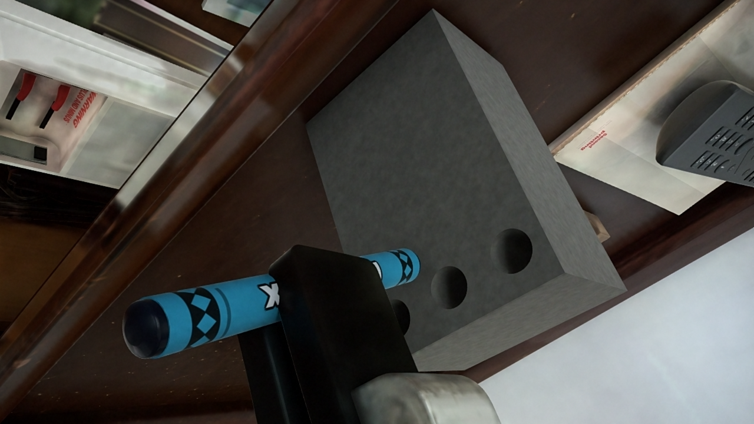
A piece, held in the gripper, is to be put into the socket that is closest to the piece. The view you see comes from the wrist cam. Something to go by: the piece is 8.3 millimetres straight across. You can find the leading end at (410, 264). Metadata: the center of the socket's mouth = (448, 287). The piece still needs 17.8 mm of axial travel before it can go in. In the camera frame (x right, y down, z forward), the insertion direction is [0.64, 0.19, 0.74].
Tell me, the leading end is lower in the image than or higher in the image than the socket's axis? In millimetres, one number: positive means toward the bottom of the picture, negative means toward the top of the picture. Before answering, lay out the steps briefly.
Leading end at (410, 264), socket at (448, 287)
Gap along the axis ≈ 17.8 mm
Pushed straight in, it lands at (449, 272)
Its miss has a component of 15.1 px toward the top of the picture
Scale that way ≈ 3.72 px/mm
Offset = 15.1 / 3.72 = 4.1 mm
Final answer: -4.1

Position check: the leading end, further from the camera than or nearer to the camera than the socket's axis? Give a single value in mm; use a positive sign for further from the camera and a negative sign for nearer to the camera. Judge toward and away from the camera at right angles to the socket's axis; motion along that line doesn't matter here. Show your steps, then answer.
Leading end at (410, 264), socket at (448, 287)
Gap along the axis ≈ 17.8 mm
Pushed straight in, it lands at (449, 272)
Its miss has a component of 1.8 px further from the camera
Scale that way ≈ 3.12 px/mm
Offset = 1.8 / 3.12 = 0.6 mm
Final answer: 0.6

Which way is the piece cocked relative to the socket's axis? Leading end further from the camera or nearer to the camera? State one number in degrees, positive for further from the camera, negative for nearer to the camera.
11
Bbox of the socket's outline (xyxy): [431, 266, 467, 309]
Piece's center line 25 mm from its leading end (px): (354, 277)
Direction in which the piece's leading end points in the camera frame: [0.52, -0.04, 0.86]
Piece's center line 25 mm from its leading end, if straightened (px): (340, 249)
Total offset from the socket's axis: 4.1 mm
